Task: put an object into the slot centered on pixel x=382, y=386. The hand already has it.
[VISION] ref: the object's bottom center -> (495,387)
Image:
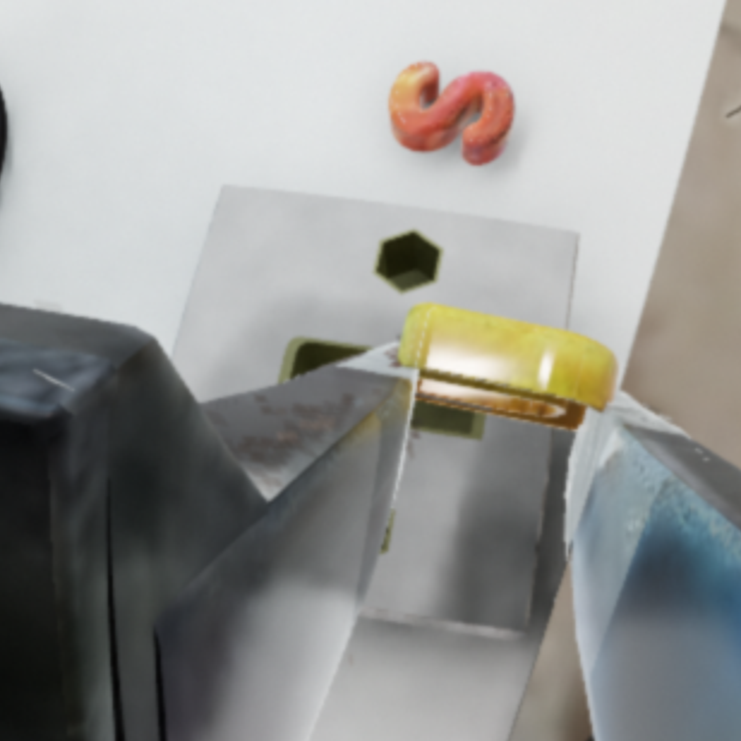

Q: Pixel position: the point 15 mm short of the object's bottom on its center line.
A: (511,362)

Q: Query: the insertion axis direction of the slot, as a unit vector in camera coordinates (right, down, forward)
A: [-0.05, 0.26, 0.97]

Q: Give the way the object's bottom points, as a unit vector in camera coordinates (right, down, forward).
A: [-0.11, 0.11, 0.99]

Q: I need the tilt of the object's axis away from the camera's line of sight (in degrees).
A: 12

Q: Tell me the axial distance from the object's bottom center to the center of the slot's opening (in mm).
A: 16.2

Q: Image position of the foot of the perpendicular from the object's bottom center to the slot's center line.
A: (373,344)

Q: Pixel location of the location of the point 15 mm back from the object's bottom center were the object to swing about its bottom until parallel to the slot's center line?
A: (503,341)

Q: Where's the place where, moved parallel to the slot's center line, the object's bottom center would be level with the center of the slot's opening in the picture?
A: (489,424)

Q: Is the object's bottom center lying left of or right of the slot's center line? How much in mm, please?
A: 15.0 mm right

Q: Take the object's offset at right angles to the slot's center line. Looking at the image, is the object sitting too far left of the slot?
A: No

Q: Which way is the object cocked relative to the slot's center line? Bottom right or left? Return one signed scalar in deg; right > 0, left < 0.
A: -3

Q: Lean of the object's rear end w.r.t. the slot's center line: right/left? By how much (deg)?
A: 3 degrees right

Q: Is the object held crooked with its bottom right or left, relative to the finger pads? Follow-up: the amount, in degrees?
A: 1 degree right

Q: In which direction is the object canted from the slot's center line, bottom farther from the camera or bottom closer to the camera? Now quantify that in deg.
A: 9 degrees farther

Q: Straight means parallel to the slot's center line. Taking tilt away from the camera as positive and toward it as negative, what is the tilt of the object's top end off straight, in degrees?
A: -9°

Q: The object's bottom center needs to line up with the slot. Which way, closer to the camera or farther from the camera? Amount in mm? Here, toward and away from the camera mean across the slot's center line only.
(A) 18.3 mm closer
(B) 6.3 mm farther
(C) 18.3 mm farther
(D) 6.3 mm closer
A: B
